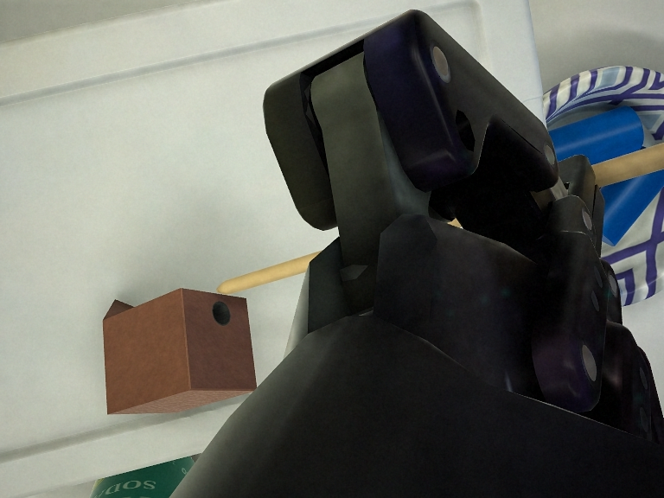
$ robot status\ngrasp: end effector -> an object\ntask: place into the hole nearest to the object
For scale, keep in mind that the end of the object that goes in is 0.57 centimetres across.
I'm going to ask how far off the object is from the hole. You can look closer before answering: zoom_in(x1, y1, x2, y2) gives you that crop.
zoom_in(160, 260, 270, 370)
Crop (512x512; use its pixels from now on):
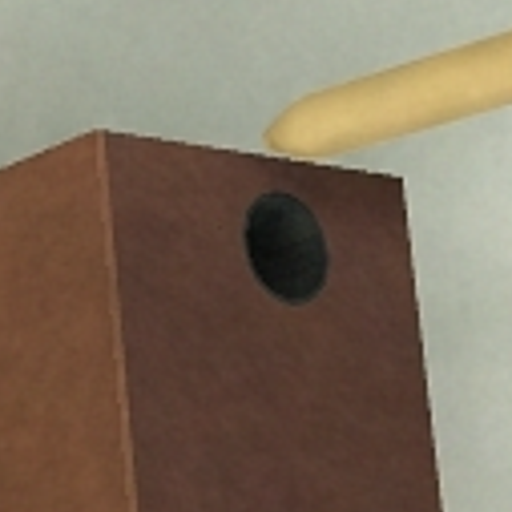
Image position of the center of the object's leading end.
(271, 139)
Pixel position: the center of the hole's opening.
(286, 248)
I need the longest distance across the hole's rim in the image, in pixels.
106
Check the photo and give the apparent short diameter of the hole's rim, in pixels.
73
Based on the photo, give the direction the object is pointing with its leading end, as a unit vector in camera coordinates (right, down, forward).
[-0.77, 0.24, 0.60]
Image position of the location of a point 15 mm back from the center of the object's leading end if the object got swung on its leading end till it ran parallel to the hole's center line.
(401, 88)
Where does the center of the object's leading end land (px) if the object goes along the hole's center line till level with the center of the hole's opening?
(223, 159)
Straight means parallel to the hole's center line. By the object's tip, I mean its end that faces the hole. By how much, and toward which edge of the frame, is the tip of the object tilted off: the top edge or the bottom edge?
3.5° toward the top edge
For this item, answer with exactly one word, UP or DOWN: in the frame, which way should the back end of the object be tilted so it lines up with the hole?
UP
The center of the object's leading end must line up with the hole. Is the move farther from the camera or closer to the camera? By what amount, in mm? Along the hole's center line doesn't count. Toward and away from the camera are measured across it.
3.3 mm farther
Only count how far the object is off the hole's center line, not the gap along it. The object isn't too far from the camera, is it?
No, it isn't.
